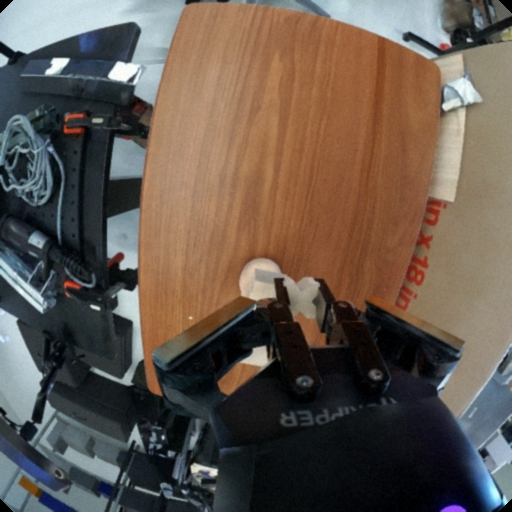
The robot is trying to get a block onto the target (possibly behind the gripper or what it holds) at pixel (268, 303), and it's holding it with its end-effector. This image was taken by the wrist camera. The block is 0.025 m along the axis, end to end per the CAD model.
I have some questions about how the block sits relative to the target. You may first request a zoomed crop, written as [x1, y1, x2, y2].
[220, 200, 370, 350]
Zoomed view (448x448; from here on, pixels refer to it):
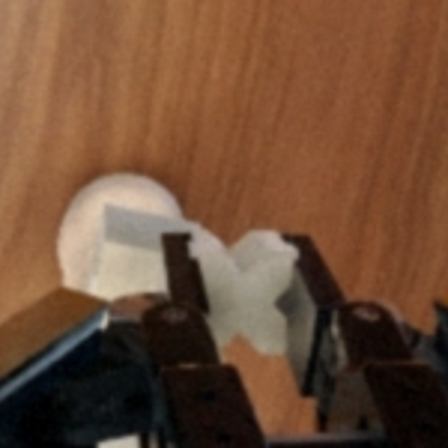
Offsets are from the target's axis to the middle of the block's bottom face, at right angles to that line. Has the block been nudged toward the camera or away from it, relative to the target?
Toward it
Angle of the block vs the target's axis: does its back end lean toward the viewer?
yes
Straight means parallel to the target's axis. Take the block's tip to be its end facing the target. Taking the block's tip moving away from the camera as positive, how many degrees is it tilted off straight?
13°
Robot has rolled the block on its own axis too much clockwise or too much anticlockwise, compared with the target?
anticlockwise
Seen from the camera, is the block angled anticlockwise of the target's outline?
Yes
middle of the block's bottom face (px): (225, 276)
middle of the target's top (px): (143, 309)
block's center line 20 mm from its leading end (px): (238, 297)
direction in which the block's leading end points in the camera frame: [0.01, -0.09, 1.00]
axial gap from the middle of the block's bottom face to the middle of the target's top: 11 mm
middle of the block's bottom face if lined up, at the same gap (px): (144, 330)
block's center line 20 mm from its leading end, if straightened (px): (236, 316)
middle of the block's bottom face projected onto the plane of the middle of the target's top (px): (220, 257)
